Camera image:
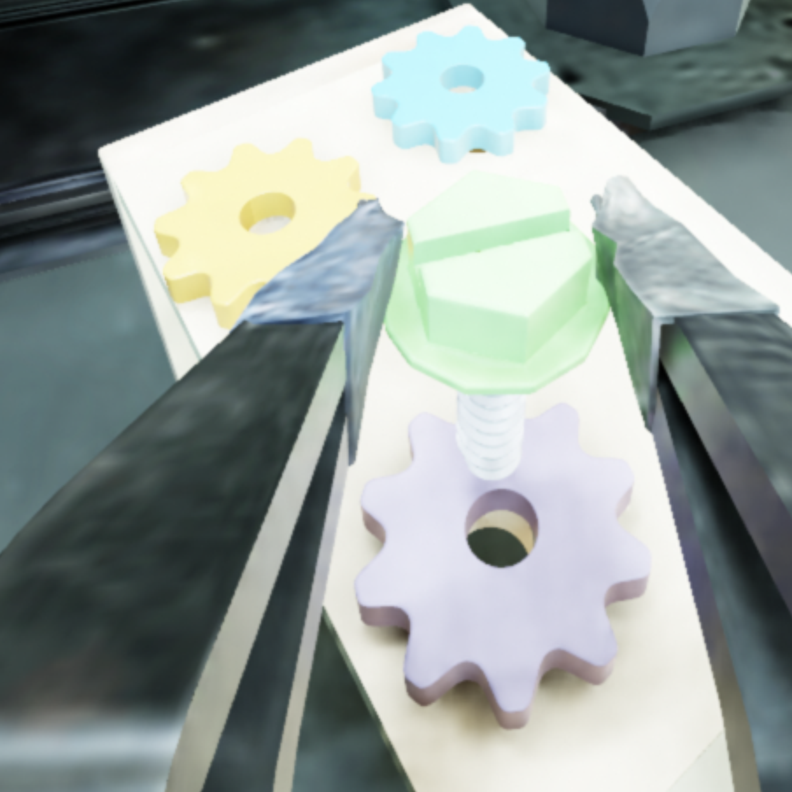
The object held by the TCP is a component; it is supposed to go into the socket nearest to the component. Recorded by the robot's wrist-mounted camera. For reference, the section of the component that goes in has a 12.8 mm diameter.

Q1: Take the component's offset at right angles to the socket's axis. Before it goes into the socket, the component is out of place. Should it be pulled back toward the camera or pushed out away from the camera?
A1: Pulled back

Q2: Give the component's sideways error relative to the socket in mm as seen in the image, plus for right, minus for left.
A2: -1.9 mm
